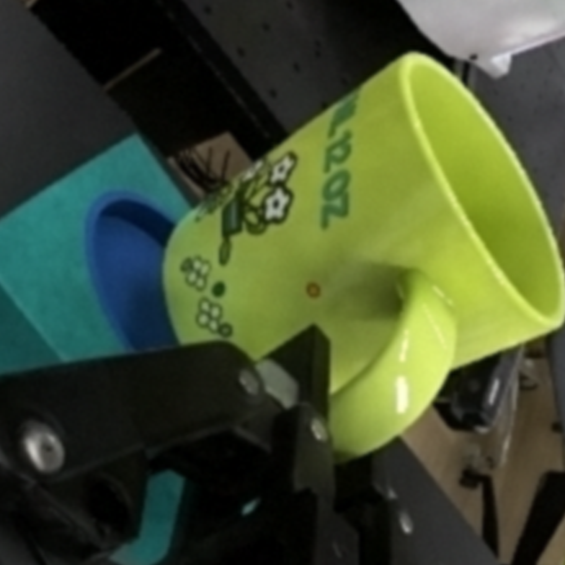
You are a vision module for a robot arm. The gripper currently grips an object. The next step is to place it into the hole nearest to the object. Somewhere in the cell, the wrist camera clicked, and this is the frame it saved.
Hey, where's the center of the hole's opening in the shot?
(178, 301)
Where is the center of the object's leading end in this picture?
(256, 314)
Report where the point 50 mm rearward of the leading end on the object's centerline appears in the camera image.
(369, 251)
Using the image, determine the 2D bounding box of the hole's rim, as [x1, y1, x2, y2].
[93, 199, 248, 411]
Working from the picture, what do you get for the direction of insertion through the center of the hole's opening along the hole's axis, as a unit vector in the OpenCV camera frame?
[-0.81, 0.41, 0.42]
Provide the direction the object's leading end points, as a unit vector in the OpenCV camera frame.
[-0.67, 0.33, 0.66]
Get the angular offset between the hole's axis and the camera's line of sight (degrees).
64°
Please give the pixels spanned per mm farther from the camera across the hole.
1.2
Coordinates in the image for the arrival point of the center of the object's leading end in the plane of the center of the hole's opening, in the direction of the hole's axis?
(203, 343)
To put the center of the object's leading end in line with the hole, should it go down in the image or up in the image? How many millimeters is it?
Up, 18.0 mm
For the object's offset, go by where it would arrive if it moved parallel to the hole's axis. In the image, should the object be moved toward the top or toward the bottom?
Top
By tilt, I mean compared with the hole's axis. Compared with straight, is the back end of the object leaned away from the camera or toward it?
Toward the camera
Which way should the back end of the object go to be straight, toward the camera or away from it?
Away from the camera, by 17°.
